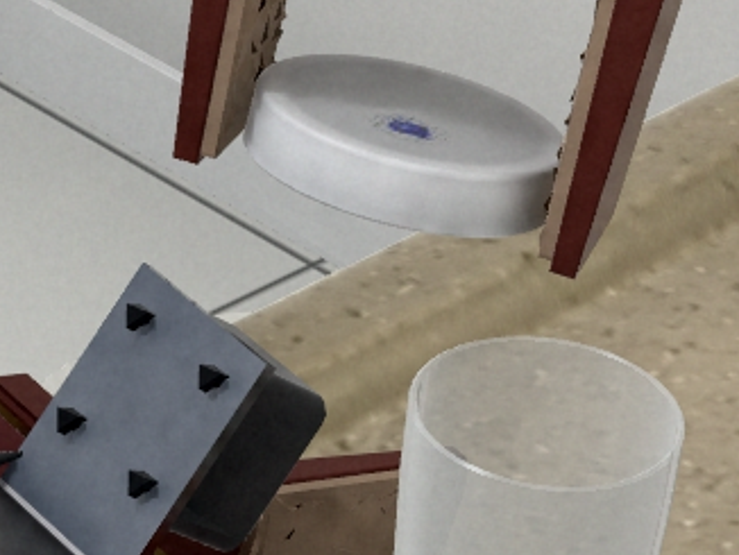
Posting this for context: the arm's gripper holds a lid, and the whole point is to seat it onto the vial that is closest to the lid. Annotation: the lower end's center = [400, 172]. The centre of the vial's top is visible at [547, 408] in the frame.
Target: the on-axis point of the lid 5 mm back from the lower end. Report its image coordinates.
[408, 138]
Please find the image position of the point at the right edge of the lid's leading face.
[556, 210]
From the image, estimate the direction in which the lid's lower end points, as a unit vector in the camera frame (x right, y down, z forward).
[-0.24, 0.91, 0.35]
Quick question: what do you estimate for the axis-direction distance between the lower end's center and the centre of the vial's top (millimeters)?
37.7
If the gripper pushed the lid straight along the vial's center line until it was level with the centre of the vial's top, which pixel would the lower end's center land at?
[374, 402]
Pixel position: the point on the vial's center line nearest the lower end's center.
[579, 180]
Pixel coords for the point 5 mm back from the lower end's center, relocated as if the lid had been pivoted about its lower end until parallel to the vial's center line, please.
[403, 140]
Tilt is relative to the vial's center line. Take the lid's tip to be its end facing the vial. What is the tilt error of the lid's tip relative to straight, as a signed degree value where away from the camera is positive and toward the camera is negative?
-11°
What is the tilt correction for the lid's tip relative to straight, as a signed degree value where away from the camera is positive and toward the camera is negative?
+11°
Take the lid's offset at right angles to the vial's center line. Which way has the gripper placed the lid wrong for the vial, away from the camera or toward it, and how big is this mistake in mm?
Toward the camera, 4.0 mm.
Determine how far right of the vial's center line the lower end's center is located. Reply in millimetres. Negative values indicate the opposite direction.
-24.3
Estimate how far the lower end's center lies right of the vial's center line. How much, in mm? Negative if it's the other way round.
-24.3
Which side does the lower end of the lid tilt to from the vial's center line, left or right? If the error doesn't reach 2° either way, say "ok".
Left
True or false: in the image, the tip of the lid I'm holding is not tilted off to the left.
False
